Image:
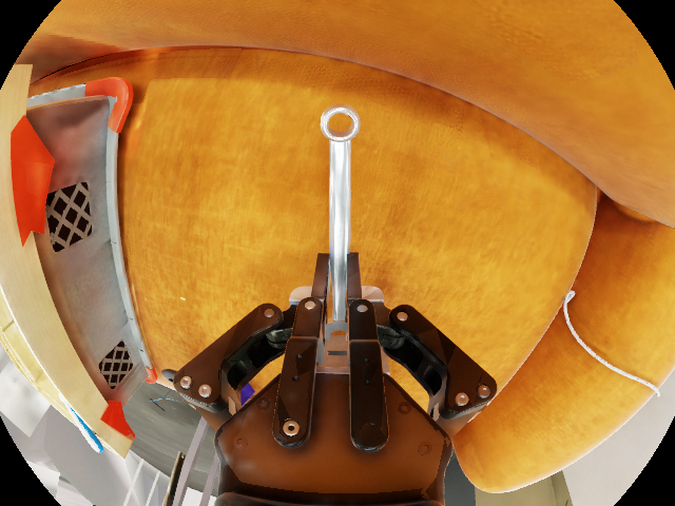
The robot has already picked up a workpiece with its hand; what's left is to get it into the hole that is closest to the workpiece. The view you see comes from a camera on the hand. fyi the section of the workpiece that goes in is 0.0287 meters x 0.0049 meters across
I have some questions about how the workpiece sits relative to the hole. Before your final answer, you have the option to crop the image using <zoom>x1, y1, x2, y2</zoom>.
<zoom>230, 170, 430, 370</zoom>
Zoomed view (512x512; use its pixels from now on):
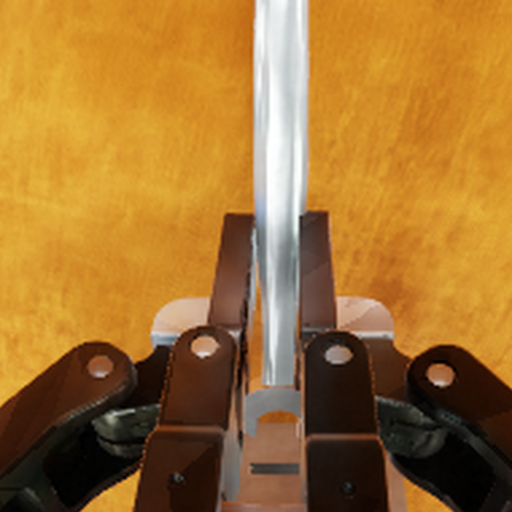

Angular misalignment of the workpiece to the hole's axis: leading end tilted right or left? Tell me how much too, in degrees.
left, 1°

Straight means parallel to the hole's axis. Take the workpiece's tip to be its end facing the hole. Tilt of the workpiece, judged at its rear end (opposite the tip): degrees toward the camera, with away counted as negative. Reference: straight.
8°

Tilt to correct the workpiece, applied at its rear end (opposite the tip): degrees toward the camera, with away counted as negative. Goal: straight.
-8°

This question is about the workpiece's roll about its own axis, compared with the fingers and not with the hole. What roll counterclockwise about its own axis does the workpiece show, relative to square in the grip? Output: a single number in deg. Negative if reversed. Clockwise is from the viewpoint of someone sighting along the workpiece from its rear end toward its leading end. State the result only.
3

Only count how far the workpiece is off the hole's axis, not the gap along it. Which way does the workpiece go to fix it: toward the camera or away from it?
Away from the camera, 9.3 mm.

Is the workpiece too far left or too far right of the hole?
left

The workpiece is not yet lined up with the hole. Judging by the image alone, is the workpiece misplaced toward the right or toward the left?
Toward the left

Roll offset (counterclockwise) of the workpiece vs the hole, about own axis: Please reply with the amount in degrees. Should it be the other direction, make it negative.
3

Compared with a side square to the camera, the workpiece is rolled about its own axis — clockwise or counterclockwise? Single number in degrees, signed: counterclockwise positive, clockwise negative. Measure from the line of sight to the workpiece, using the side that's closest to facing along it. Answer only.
2
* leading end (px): (279, 433)
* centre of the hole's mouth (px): (290, 468)
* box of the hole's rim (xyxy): [248, 462, 332, 475]
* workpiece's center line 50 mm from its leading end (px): (280, 325)
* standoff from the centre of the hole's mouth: 29.2 mm
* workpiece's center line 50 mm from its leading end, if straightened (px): (275, 307)
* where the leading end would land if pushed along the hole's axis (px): (280, 489)
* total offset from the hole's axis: 10.0 mm
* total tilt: 8°
